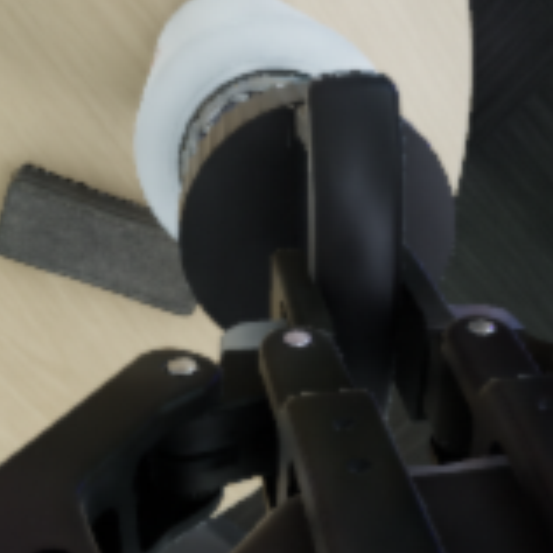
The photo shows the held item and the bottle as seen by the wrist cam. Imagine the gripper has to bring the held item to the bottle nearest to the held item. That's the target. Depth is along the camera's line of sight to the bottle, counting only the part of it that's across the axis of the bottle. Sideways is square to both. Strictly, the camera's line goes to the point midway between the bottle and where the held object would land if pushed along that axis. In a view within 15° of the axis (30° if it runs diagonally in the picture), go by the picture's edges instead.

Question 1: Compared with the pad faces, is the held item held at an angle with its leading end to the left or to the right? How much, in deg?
0°
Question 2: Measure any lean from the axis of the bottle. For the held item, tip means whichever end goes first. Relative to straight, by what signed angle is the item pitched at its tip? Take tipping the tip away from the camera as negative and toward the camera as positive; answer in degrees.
+3°
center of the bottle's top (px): (280, 178)
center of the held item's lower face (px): (308, 207)
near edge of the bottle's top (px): (241, 90)
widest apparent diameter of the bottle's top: 192 px
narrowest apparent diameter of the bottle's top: 183 px
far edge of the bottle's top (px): (315, 260)
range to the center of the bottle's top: 24.2 cm
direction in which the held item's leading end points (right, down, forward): [0.04, -0.34, 0.94]
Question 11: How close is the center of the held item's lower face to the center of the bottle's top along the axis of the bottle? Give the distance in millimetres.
Can't tell exactly from this far: probably 22 to 48 mm. A closer look would help.
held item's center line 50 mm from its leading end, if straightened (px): (342, 283)
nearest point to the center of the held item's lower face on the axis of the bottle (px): (292, 210)
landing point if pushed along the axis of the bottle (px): (294, 175)
